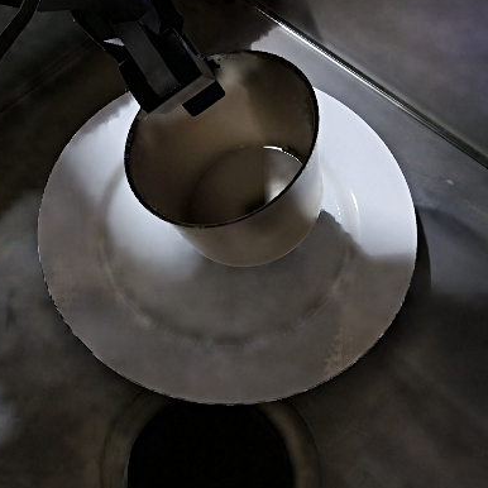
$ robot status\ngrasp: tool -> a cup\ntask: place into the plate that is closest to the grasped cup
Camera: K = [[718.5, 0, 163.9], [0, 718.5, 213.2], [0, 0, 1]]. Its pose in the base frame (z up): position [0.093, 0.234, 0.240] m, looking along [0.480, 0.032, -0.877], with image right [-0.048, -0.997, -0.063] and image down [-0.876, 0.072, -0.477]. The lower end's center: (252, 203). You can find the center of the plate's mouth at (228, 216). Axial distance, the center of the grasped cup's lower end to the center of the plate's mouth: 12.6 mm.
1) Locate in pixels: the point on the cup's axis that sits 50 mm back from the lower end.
(229, 161)

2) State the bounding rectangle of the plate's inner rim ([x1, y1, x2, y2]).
[51, 77, 411, 394]

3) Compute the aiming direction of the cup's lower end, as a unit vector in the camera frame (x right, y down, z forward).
[0.33, 0.42, 0.84]

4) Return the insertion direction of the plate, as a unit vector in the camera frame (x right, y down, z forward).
[0.06, 0.48, 0.88]

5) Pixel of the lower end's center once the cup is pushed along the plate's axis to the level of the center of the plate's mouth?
(251, 214)

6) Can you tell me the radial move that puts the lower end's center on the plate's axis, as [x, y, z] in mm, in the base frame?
[-0.6, 13.5, 0.0]

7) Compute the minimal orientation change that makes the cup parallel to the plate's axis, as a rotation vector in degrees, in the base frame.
[16, 1, 0]

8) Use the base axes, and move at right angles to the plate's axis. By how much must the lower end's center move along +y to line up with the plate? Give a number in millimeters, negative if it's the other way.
13.5

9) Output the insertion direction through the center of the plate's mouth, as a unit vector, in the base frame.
[0.00, 0.00, -1.00]

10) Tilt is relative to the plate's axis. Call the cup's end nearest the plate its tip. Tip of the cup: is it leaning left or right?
Right.

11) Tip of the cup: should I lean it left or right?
Left.

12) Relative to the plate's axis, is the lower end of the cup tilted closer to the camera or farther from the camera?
farther

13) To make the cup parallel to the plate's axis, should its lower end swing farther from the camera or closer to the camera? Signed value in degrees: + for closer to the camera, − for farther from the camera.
4

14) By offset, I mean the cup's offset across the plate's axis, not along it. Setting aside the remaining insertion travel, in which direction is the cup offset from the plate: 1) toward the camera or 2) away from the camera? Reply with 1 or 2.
2

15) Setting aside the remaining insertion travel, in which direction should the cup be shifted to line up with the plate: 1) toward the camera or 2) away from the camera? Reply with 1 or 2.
1

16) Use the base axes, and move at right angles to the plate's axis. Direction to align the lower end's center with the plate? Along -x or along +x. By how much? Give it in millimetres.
-x, 0.6 mm
